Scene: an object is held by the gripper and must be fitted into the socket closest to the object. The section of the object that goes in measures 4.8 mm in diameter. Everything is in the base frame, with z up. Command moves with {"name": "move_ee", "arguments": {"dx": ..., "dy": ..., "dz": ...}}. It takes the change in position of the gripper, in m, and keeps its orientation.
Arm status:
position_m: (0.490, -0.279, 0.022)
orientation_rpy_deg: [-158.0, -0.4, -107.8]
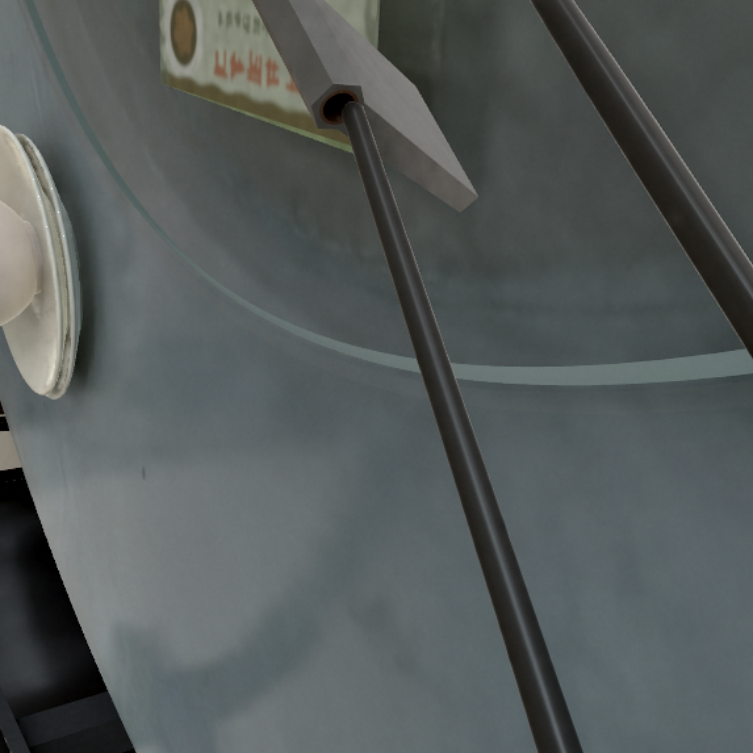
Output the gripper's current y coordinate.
-0.279
